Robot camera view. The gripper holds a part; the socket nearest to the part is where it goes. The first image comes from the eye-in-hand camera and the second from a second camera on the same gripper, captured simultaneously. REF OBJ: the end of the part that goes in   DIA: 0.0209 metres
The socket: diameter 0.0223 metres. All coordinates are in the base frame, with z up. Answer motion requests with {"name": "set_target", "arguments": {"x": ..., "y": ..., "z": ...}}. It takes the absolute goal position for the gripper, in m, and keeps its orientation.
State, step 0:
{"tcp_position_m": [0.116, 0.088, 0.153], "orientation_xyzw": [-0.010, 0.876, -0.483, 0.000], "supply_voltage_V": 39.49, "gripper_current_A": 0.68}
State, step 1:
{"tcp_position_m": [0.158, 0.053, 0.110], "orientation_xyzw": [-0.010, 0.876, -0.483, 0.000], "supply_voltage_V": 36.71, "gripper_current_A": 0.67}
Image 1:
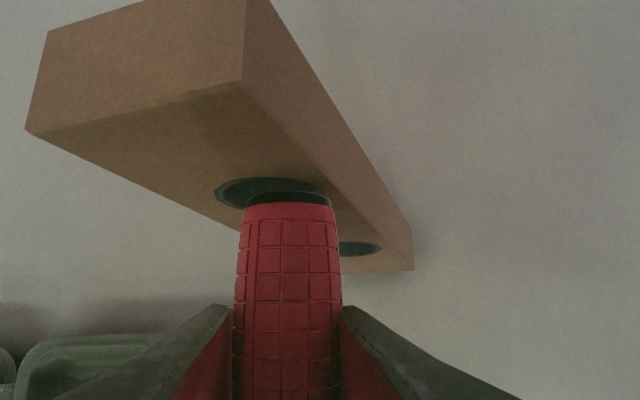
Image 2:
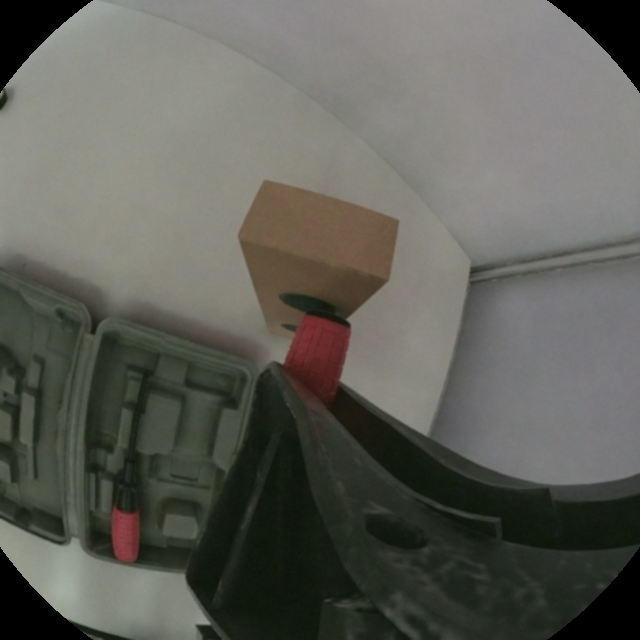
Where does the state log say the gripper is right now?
[0.158, 0.053, 0.110]
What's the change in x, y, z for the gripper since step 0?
[0.042, -0.035, -0.043]
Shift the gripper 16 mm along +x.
{"name": "set_target", "arguments": {"x": 0.174, "y": 0.053, "z": 0.110}}
